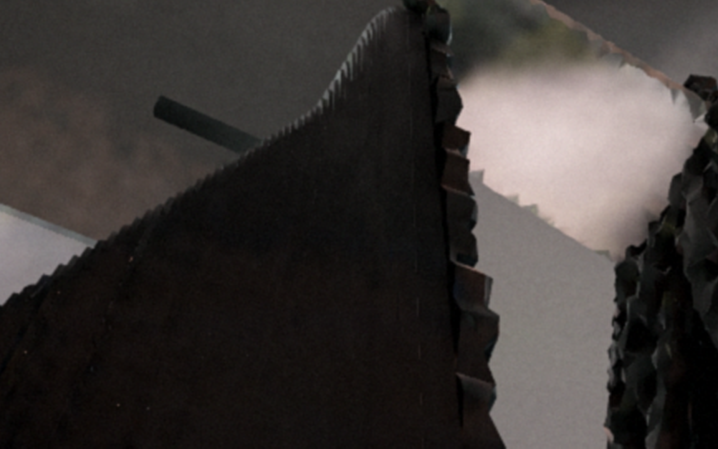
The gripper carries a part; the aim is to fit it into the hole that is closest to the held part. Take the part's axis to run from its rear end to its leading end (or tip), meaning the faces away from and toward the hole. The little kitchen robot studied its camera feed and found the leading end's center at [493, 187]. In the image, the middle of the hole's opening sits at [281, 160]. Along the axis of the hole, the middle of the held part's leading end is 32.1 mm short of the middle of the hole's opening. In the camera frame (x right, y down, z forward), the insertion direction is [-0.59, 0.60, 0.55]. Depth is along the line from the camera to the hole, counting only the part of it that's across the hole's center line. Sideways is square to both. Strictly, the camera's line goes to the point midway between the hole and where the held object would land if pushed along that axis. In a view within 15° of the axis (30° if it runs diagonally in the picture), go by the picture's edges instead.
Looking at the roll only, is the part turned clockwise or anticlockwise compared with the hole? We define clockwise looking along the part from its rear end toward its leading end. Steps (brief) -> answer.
Across its leading end, its midline runs from [362, 108] to [627, 269]
Matched to the hole, that would run from [342, 147] to [633, 225]
So it's rolled about 27° clockwise
Answer: Clockwise

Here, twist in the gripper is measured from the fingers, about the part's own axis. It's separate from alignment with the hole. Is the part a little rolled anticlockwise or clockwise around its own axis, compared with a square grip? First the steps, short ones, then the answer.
Across its leading end, its midline runs from [362, 108] to [627, 269]
Square in the fingers, that would run from [343, 142] to [633, 229]
So it's rolled about 25° clockwise
Answer: Clockwise

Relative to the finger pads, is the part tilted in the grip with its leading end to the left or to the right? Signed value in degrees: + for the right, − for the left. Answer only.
0

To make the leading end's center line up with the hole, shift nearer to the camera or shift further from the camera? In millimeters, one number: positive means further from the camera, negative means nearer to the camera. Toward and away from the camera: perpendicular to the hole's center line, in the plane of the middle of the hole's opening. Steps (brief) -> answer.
Leading end at [493, 187], hole at [281, 160]
Gap along the axis ≈ 32.1 mm
Pushed straight in, it lands at [329, 345]
Its miss has a component of 104.7 px nearer to the camera
Scale that way ≈ 6.68 px/mm
Offset = 104.7 / 6.68 = 15.7 mm
Answer: 15.7

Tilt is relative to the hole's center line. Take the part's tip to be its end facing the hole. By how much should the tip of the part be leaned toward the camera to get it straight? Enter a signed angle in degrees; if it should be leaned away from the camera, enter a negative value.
-3°

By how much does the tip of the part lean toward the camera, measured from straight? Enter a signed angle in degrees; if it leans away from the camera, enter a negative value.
3°

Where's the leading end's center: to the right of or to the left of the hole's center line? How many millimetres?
Right, 18.3 mm

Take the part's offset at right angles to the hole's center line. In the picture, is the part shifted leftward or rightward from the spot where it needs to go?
It's shifted rightward.
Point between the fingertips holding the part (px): [536, 103]
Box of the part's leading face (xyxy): [358, 104, 629, 274]
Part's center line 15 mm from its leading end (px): [554, 65]
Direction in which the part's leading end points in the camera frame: [-0.39, 0.78, 0.49]
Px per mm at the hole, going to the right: 8.4
